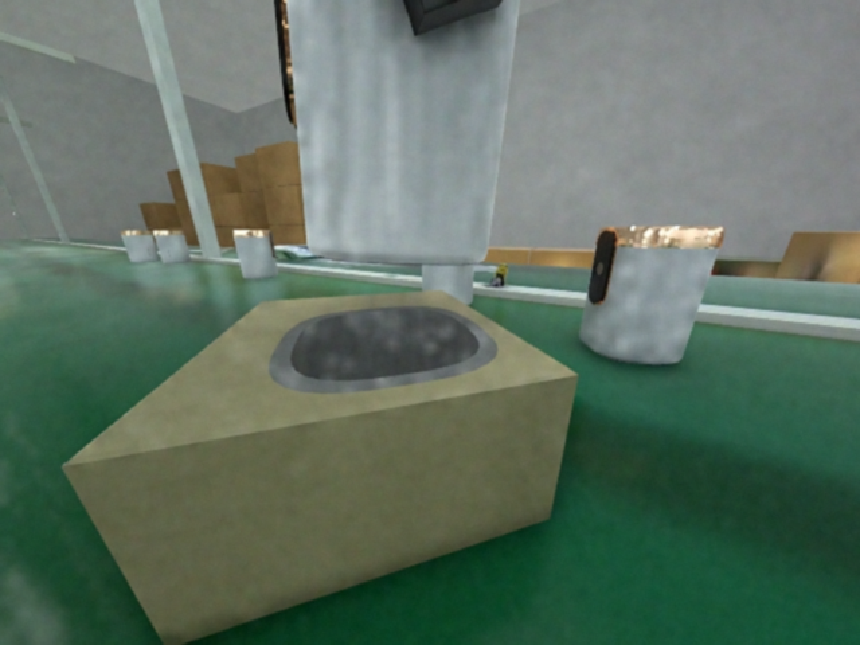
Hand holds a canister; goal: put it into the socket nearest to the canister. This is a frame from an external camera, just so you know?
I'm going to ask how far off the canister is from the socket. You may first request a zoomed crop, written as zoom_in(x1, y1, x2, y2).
zoom_in(160, 0, 690, 530)
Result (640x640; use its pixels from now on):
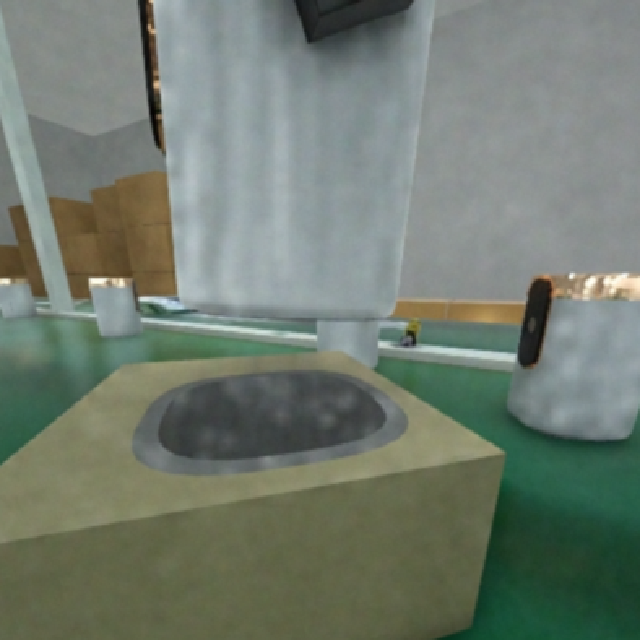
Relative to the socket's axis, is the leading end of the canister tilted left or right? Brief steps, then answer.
Leading end at [286, 307]
50 mm back along its center line: [291, 54]
If it were straight, that would be at [276, 54]
The difference has a component of 15.4 px right
At about 4.99 px/mm, that's 15.4 / 4.99 = 3.1 mm
Its rear end leans asin(3.1 / 50) = 4° that way, so its leading end points left
Final answer: left
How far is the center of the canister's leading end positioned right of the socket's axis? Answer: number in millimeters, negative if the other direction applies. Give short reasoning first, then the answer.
Leading end at [286, 307], socket at [274, 403]
Gap along the axis ≈ 22.1 mm
Pushed straight in, it lands at [289, 390]
Its miss has a component of 16.5 px right
Scale that way ≈ 3.88 px/mm
Offset = 16.5 / 3.88 = 4.3 mm
Final answer: 4.3
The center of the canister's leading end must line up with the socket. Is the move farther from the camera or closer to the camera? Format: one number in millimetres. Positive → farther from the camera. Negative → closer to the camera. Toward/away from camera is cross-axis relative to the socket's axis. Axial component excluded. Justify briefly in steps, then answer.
Leading end at [286, 307], socket at [274, 403]
Gap along the axis ≈ 22.1 mm
Pushed straight in, it lands at [289, 390]
Its miss has a component of 12.6 px farther from the camera
Scale that way ≈ 1.3 px/mm
Offset = 12.6 / 1.3 = 9.7 mm
Final answer: -9.7
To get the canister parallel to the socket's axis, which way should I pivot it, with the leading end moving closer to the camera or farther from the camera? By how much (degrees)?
1° closer
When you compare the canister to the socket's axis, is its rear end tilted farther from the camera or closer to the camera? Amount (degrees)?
1° closer
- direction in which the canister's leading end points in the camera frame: [-0.06, 0.94, 0.33]
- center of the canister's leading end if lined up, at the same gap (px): [268, 311]
